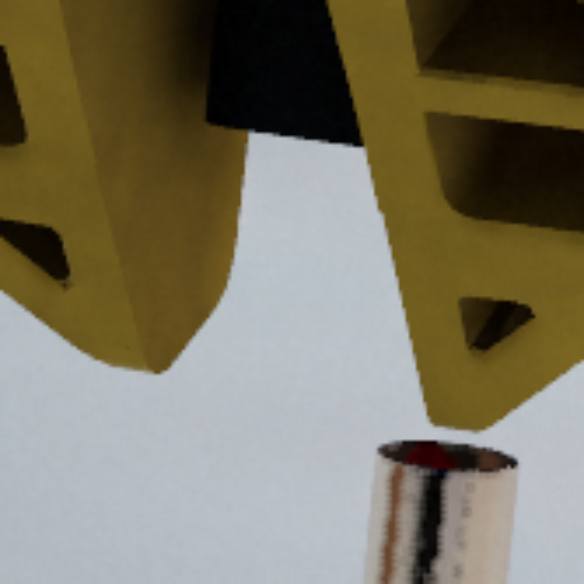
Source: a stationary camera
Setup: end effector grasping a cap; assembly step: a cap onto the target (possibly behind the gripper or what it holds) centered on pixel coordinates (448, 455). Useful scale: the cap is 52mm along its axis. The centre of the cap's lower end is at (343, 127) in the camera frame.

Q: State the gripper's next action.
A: Shift the cap 8.6 mm right and 2.1 mm toward the camera. Then slide it straight on.
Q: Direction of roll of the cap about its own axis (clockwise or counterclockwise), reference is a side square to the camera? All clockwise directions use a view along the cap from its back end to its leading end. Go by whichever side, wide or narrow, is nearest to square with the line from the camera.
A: clockwise
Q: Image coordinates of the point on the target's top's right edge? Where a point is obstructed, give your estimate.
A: (521, 462)
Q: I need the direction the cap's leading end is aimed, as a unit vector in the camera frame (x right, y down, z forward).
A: [-0.10, 0.99, 0.12]
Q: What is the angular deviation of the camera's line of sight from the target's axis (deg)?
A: 79°
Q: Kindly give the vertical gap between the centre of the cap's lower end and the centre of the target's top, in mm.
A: 19.9 mm
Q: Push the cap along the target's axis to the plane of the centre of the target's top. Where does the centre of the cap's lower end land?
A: (313, 436)
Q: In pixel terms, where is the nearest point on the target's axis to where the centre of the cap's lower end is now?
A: (479, 145)
